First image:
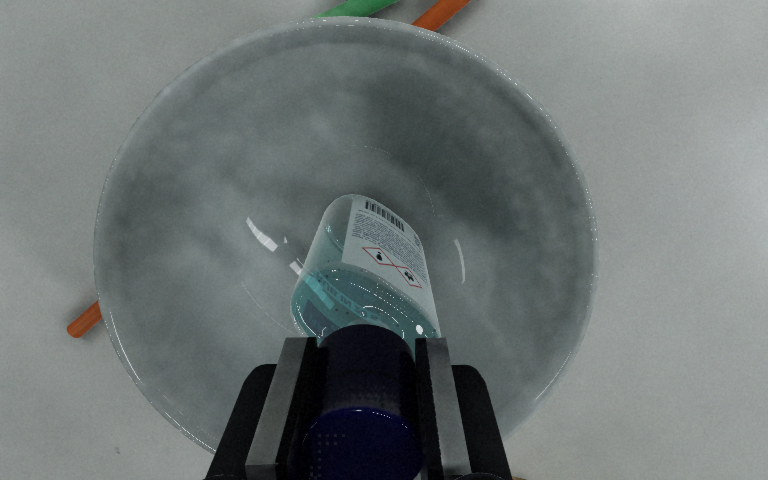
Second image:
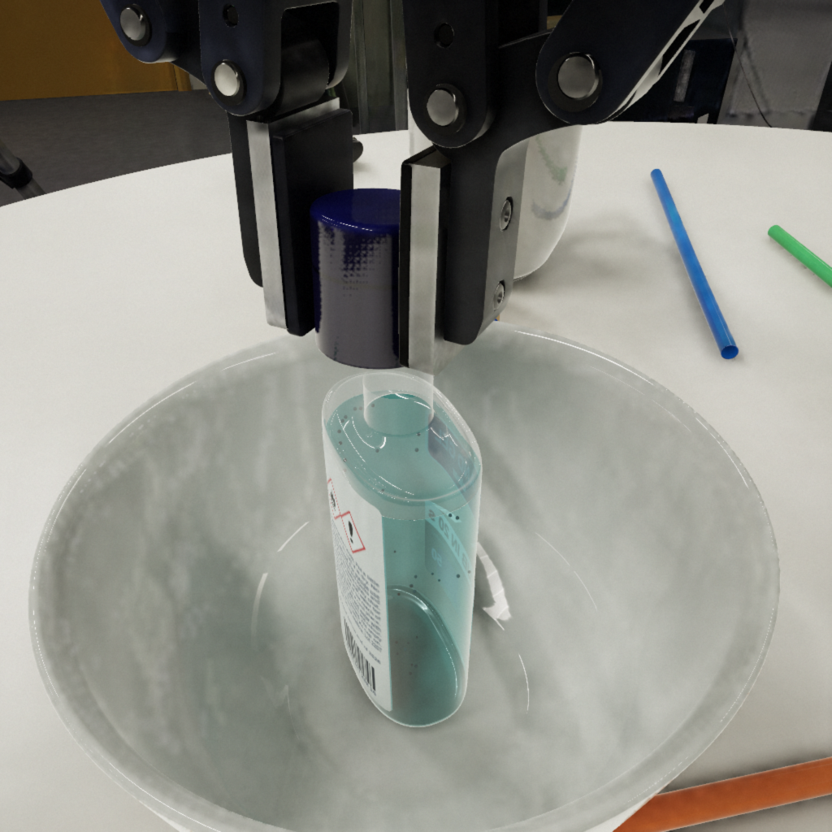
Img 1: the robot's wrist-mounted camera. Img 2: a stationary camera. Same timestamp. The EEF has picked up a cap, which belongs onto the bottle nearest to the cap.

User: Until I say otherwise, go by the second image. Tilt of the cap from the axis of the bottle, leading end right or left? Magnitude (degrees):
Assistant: Left, 3 degrees

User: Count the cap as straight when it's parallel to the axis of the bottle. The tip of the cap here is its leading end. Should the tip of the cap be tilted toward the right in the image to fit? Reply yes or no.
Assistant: yes

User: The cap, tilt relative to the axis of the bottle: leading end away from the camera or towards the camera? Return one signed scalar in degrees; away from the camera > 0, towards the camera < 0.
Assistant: -5

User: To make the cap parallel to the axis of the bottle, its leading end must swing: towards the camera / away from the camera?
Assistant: Away

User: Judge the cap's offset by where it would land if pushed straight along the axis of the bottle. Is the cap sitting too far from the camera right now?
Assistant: No
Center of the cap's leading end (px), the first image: [364, 365]
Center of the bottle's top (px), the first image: [367, 341]
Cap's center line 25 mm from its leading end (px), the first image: [360, 452]
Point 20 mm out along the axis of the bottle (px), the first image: [365, 384]
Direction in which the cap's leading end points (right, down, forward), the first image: [-0.01, -0.44, 0.90]
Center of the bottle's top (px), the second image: [397, 413]
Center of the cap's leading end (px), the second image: [377, 341]
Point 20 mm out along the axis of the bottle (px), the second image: [395, 335]
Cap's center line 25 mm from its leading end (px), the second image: [379, 213]
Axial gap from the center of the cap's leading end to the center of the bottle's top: 23 mm
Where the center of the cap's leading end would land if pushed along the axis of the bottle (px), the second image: [381, 432]
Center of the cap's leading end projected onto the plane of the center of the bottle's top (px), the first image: [366, 318]
